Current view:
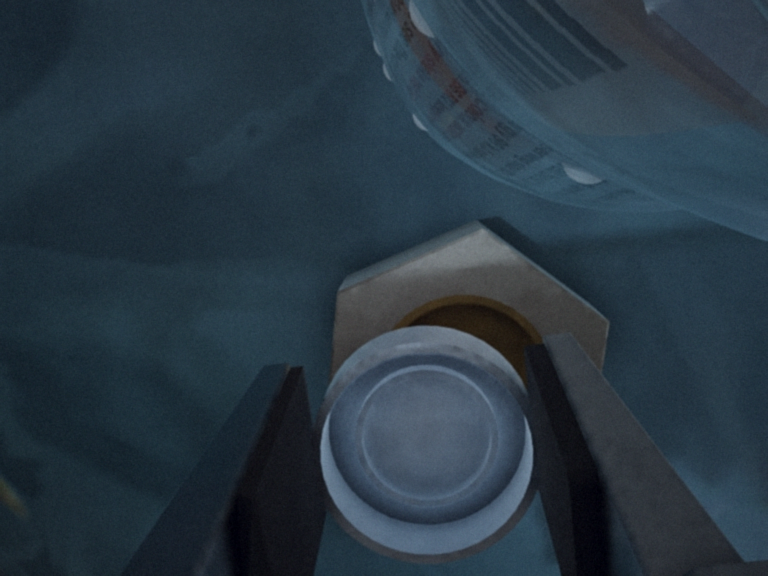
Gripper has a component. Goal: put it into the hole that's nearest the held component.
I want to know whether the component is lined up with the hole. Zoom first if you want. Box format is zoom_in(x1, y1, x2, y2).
zoom_in(210, 156, 630, 576)
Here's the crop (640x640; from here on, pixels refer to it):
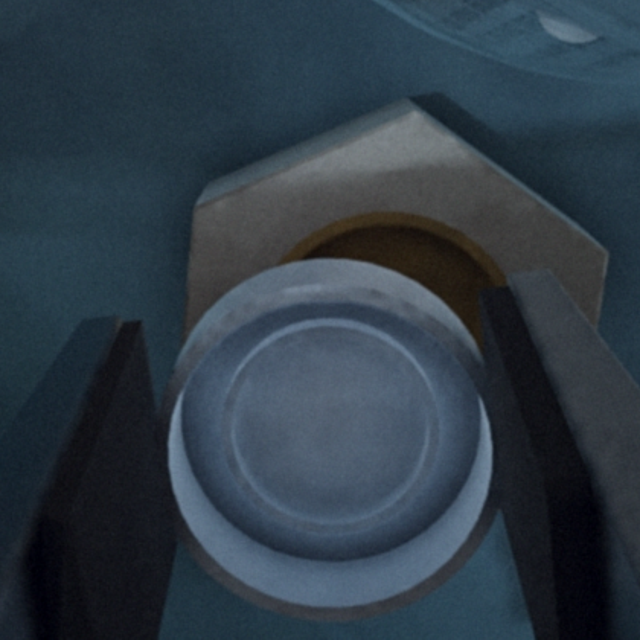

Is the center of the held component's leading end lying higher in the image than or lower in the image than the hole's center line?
Higher

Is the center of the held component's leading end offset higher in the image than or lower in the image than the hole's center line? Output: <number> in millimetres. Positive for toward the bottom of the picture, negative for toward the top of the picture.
-7.6

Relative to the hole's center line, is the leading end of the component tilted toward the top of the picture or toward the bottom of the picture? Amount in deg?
1° up
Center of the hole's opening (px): [386, 346]
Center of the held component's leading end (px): [330, 414]
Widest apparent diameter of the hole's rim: 251 px
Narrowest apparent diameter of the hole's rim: 240 px
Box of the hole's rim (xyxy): [262, 223, 512, 465]
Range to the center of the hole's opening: 19.4 cm
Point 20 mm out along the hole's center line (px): [393, 387]
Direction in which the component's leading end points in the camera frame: [0.06, -0.17, 0.98]

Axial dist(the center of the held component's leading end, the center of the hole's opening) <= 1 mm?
No
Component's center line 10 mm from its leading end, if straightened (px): [330, 447]
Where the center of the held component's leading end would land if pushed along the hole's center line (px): [327, 295]
